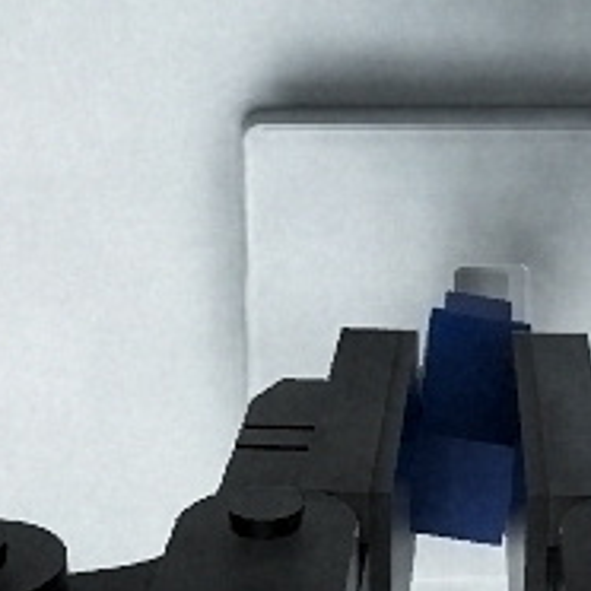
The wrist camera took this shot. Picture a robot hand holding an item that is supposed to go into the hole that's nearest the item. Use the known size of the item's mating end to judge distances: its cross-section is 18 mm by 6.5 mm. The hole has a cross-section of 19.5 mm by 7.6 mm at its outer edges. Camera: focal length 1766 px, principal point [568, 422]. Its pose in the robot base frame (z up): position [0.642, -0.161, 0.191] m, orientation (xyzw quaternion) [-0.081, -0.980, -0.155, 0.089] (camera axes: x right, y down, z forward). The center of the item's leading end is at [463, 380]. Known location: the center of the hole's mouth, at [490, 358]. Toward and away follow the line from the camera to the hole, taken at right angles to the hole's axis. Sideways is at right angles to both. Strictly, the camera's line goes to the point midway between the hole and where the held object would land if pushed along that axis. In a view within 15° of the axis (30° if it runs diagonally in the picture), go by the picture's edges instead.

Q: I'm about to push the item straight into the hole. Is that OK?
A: No. Tilt the item's rear end 11° right, pivoting on its leading end. Twist it 9° counterclockwise, as seen from its rear end. Move the item 0.0035 m right and 0.0022 m away from the camera. Then guide it straight in.
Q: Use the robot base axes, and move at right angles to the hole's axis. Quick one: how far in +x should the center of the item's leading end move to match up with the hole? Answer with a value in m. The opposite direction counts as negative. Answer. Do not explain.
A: -0.0040
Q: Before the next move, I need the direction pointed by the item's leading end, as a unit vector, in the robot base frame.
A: [-0.17, -0.07, -0.98]
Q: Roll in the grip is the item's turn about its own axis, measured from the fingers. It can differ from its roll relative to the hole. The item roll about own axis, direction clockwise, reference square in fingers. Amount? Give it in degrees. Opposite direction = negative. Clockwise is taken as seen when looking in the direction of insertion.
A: 9
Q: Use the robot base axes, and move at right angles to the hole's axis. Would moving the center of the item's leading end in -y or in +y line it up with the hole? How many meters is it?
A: +y, 0.0008 m
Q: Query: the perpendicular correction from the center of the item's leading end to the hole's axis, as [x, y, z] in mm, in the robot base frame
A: [-4.0, 0.8, 0.0]
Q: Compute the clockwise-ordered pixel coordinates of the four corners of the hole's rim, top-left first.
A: [454, 267], [527, 266], [524, 445], [453, 448]
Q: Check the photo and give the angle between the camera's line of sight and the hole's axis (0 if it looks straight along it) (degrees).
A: 18°
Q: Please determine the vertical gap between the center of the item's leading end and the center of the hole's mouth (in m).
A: 0.0086 m
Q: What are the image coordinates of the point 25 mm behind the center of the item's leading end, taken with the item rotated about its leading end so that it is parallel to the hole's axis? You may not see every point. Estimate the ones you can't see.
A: [505, 457]
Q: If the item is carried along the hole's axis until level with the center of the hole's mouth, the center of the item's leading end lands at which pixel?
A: [451, 358]
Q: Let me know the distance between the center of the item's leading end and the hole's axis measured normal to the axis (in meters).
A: 0.0041 m
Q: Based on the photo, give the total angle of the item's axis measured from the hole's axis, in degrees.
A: 11°
